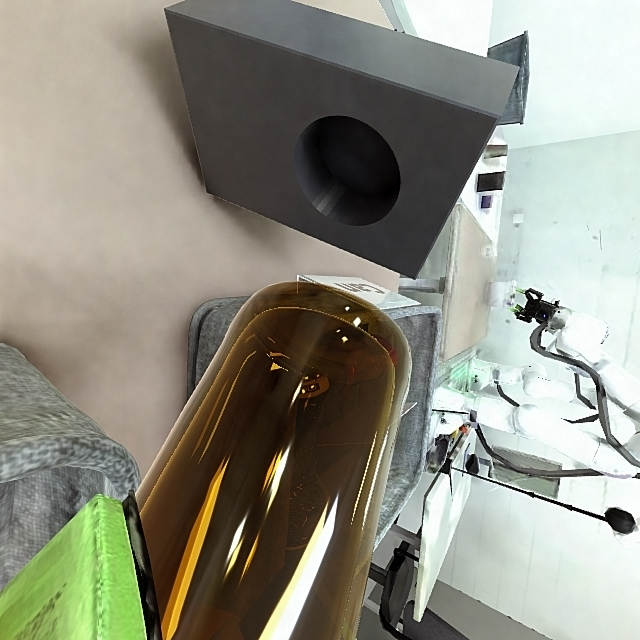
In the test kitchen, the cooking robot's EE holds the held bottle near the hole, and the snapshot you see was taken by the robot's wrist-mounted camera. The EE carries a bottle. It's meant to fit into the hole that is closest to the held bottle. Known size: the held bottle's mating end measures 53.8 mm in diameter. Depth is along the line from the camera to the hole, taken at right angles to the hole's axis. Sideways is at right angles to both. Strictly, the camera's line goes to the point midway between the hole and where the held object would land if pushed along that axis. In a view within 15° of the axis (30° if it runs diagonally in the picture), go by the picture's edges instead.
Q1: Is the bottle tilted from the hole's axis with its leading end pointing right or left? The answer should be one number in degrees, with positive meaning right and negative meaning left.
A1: -7.0
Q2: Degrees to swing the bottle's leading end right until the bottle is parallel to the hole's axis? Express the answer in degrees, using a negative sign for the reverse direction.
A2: +7.0
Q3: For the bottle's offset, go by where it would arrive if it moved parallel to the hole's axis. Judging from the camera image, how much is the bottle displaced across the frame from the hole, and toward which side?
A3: 27.4 mm toward the right
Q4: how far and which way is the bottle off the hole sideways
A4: 27.4 mm right
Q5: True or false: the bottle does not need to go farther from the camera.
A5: False
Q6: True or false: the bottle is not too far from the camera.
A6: True
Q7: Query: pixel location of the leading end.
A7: [329, 330]
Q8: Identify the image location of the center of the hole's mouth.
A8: [344, 177]
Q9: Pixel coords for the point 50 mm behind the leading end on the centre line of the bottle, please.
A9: [263, 503]
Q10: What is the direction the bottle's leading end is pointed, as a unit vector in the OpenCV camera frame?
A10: [0.33, -0.79, 0.52]
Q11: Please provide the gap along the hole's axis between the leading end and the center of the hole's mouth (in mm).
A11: 84.5 mm
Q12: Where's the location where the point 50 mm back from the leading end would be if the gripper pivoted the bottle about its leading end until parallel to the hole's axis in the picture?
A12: [239, 492]
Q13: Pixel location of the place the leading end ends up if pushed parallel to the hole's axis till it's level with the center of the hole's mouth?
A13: [410, 186]
